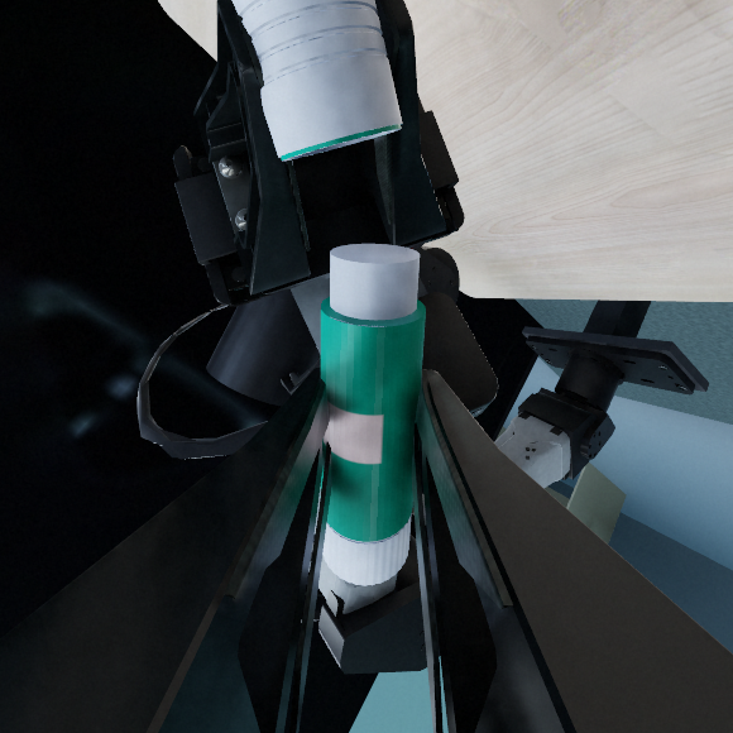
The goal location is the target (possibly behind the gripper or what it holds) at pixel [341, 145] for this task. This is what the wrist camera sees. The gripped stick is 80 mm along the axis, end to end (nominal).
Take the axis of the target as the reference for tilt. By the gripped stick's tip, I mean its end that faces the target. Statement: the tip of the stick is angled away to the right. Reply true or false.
true

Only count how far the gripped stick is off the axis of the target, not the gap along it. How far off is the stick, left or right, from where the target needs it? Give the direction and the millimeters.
0.9 mm right

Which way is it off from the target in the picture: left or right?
Right

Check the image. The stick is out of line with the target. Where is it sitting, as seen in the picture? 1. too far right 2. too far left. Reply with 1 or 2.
1
